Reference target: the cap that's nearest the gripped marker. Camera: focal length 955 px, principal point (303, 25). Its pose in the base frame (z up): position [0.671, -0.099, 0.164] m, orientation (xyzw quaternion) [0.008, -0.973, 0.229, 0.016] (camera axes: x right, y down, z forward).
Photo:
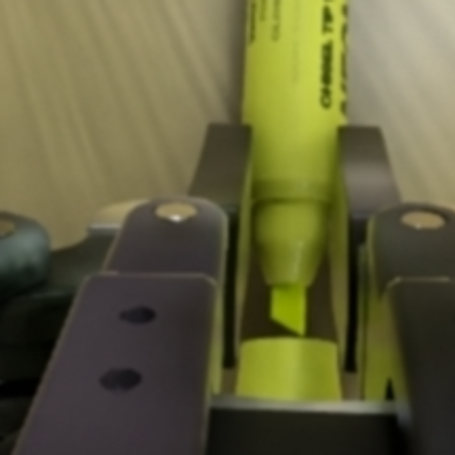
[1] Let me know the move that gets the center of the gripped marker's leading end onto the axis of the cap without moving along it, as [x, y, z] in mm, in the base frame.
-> [0.6, 0.0, -4.5]
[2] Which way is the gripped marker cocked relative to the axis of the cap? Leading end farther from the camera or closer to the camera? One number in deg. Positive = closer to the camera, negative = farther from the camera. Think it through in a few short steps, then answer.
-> Leading end at (293, 335)
50 mm back along its center line: (303, 23)
If it were straight, that would be at (297, 37)
The difference has a component of 16.4 px closer to the camera
At about 2.6 px/mm, that's 16.4 / 2.6 = 6.3 mm
Its tail end leans asin(6.3 / 50) = 7° that way, so its leading end points farther from the camera
Answer: -7
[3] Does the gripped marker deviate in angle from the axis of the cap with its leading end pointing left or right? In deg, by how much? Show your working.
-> Leading end at (293, 335)
50 mm back along its center line: (303, 23)
If it were straight, that would be at (297, 37)
The difference has a component of 6.0 px right
At about 5.84 px/mm, that's 6.0 / 5.84 = 1.0 mm
Its tail end leans asin(1.0 / 50) = 1° that way, so its leading end points left
Answer: 1° left
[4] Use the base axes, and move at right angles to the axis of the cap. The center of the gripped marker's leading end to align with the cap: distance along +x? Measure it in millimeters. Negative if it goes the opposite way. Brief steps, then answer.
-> Move right ≈ -0.7 mm, along [-1.00, 0.00, 0.02]
Move farther from the camera ≈ 4.5 mm, along [-0.02, 0.00, -1.00]
x: -0.7 × -1.0 + 4.5 × -0.02 = 0.6 mm
Answer: 0.6
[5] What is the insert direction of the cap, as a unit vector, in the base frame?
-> [0.00, 1.00, 0.00]
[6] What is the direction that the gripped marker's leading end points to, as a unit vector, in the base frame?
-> [0.02, 0.99, -0.12]
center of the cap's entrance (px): (288, 345)
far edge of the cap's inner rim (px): (288, 351)
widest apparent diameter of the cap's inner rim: 84 px
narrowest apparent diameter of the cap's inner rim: 13 px
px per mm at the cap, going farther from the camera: 1.0
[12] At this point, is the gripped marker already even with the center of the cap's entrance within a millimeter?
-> yes
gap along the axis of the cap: 0.8 mm
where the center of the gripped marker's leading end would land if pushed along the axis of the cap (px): (293, 341)
